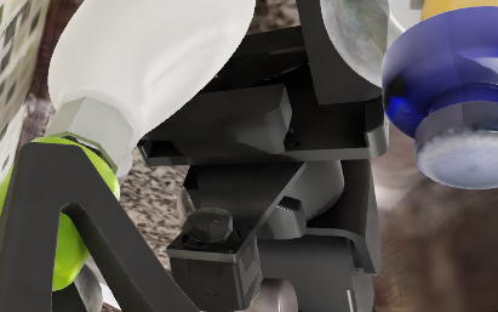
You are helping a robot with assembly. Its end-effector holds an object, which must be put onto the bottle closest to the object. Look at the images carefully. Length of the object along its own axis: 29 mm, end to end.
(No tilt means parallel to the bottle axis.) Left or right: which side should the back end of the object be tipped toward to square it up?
Right
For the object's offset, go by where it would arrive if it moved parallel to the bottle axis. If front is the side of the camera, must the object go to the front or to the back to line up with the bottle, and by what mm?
To the front, 1.7 mm.
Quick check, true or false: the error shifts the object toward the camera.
False
